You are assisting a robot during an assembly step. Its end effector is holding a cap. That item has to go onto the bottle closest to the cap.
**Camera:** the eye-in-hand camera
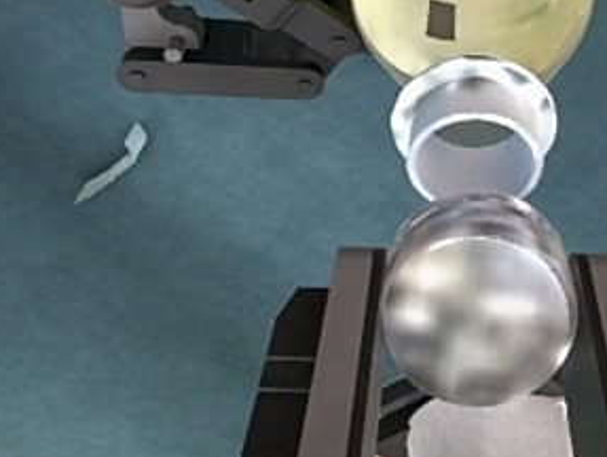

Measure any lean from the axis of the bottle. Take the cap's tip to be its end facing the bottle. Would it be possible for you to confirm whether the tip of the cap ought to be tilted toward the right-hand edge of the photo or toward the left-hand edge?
It ought to be tilted toward the right-hand edge.
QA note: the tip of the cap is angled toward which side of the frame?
Left
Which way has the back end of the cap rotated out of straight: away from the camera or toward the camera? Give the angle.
Toward the camera, 24°
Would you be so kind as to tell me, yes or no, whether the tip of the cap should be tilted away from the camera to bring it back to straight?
No
